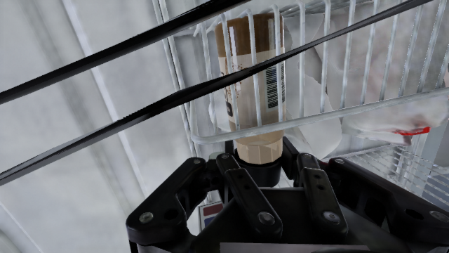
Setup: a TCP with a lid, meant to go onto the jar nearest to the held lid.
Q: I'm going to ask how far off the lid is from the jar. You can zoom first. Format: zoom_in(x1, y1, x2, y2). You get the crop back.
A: zoom_in(210, 90, 310, 190)
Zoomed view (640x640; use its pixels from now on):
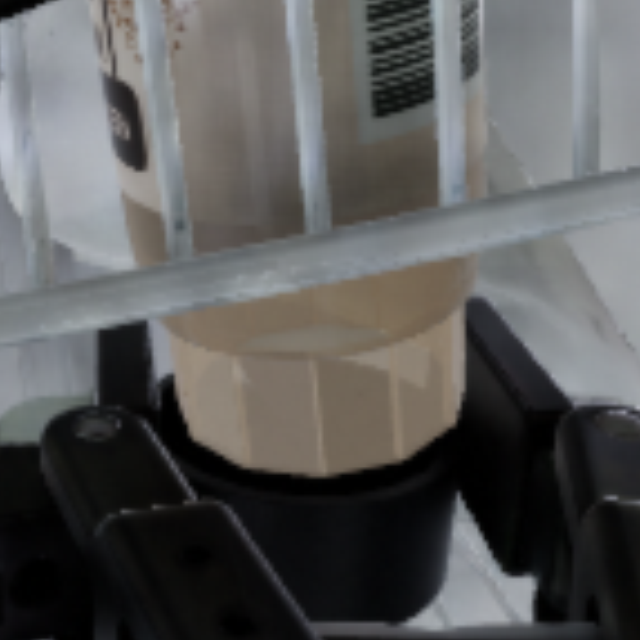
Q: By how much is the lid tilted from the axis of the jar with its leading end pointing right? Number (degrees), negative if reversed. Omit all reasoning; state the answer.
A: 7
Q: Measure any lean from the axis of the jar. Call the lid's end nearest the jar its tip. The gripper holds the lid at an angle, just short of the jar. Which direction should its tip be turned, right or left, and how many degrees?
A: Left, 7 degrees
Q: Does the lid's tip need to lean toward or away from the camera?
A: It needs to lean toward the camera.
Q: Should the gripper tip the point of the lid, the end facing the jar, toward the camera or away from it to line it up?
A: Toward the camera
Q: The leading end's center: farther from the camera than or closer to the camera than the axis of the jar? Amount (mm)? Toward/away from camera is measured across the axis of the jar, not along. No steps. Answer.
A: 0 mm
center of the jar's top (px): [317, 392]
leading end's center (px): [295, 418]
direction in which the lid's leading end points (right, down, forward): [0.00, -0.94, -0.33]
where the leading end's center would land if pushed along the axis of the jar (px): [293, 393]
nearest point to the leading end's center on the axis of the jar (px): [320, 418]
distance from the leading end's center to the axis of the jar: 3 mm
